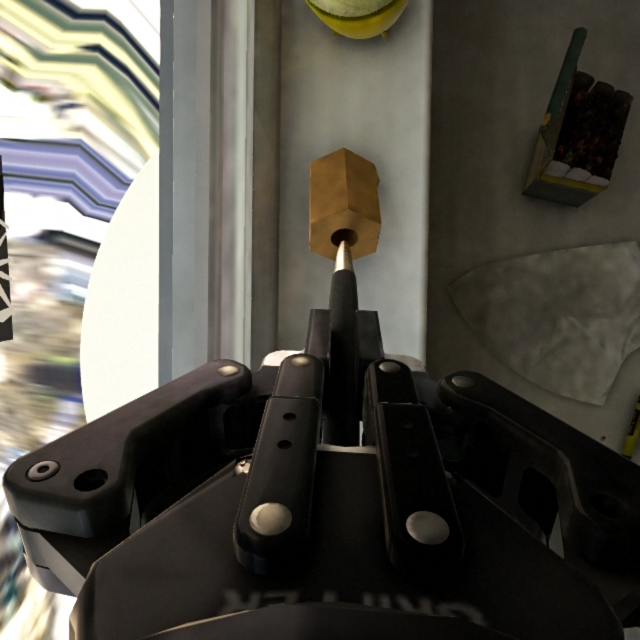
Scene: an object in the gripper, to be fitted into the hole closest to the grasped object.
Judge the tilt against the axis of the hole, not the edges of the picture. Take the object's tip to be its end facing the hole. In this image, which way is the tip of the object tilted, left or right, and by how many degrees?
Right, 3 degrees

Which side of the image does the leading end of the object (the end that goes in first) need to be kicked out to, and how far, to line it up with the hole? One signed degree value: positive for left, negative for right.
3°

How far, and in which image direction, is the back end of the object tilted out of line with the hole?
3° to the left

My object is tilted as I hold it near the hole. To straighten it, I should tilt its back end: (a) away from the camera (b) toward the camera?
a

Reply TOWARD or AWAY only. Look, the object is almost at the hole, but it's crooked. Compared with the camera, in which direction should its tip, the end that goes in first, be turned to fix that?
TOWARD

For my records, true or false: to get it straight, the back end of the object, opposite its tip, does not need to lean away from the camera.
False

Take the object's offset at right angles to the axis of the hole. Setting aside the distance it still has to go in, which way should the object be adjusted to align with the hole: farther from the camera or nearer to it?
Farther

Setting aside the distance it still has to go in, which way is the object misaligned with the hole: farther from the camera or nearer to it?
Nearer
